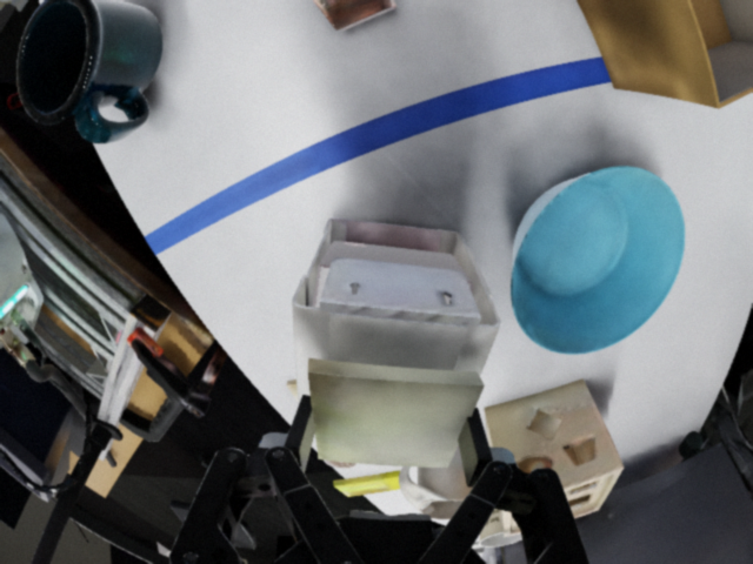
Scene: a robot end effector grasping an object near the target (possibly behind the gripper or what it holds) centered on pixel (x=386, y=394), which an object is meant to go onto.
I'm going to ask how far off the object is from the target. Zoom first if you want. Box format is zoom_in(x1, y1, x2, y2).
zoom_in(260, 160, 560, 460)
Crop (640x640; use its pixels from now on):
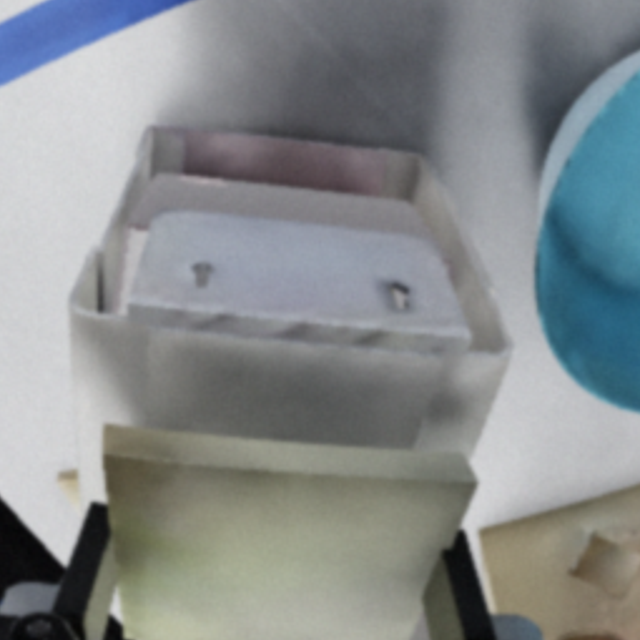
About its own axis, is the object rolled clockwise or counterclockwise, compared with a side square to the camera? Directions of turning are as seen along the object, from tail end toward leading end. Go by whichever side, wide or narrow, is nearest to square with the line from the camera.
clockwise
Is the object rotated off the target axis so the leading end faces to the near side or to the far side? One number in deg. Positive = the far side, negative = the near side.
-1
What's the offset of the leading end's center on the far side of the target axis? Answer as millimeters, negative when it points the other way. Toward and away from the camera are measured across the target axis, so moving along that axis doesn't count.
-13.0
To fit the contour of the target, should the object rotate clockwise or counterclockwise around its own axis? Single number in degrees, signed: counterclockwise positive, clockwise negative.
-2
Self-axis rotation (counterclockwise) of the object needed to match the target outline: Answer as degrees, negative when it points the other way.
-2
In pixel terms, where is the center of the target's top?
[269, 501]
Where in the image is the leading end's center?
[272, 548]
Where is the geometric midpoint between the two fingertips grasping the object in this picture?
[277, 524]
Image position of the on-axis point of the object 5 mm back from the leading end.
[271, 565]
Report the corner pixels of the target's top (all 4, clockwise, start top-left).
[144, 329], [446, 358], [353, 612], [141, 595]
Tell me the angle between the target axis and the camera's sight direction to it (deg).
50°
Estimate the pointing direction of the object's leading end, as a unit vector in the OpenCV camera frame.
[0.03, -0.54, 0.84]
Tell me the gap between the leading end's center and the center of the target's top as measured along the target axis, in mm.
26.5 mm
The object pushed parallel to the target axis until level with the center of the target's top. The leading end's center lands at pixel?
[272, 471]
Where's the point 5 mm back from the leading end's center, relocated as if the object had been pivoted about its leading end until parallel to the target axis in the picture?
[271, 565]
